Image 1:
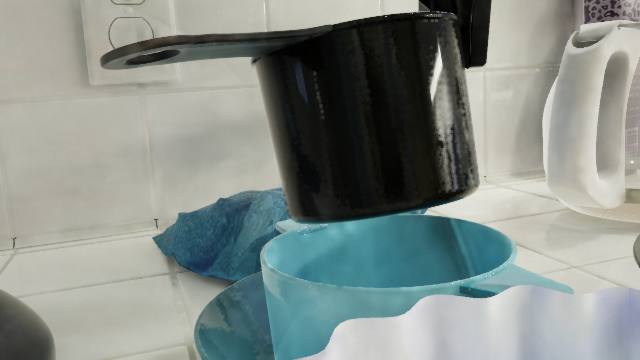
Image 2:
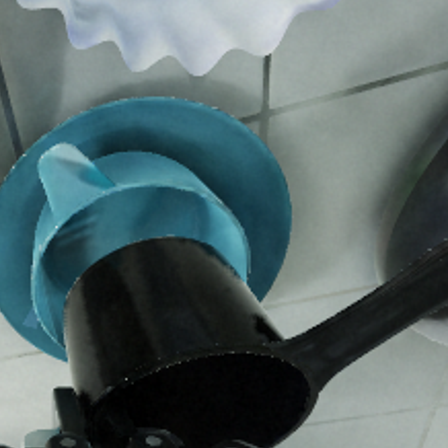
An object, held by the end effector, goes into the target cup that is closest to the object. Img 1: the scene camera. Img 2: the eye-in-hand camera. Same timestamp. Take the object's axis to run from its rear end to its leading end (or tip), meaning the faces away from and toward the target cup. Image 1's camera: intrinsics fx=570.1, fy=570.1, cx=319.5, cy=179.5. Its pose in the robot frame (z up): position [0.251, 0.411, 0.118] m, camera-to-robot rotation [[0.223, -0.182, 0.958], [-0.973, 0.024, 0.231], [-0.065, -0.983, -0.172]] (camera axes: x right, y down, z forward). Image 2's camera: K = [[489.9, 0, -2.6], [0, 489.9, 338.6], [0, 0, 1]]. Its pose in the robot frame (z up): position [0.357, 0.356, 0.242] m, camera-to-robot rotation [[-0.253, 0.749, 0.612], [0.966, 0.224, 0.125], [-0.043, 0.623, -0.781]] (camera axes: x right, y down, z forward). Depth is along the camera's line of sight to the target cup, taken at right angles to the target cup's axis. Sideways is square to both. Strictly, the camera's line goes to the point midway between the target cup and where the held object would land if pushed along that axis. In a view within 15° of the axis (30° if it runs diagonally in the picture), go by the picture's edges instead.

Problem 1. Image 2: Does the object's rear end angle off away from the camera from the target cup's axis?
Yes
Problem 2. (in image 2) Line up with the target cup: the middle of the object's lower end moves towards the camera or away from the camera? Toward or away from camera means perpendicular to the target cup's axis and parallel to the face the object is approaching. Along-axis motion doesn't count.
Away
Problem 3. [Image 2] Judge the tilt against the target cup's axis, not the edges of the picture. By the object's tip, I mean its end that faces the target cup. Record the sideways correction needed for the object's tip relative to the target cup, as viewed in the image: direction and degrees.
Right, 2°
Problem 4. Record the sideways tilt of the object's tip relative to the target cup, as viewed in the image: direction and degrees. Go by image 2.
Left, 2°
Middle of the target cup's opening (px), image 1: [384, 244]
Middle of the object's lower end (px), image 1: [383, 206]
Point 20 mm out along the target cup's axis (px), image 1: [382, 192]
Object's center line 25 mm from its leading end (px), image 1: [372, 139]
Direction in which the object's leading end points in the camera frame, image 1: [0.18, 0.98, 0.04]
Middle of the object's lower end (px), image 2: [144, 303]
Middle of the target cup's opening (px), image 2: [137, 286]
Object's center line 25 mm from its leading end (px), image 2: [162, 347]
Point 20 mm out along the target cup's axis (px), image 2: [146, 313]
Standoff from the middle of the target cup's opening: 14.8 mm
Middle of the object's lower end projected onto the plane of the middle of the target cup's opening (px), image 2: [138, 284]
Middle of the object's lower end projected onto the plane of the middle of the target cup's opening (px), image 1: [385, 245]
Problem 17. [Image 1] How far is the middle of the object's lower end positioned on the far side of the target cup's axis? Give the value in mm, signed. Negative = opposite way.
-1.2
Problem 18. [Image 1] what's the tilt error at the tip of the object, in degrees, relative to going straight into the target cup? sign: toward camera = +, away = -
+7°
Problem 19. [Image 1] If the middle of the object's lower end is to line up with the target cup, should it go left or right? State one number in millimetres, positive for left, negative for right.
0.3
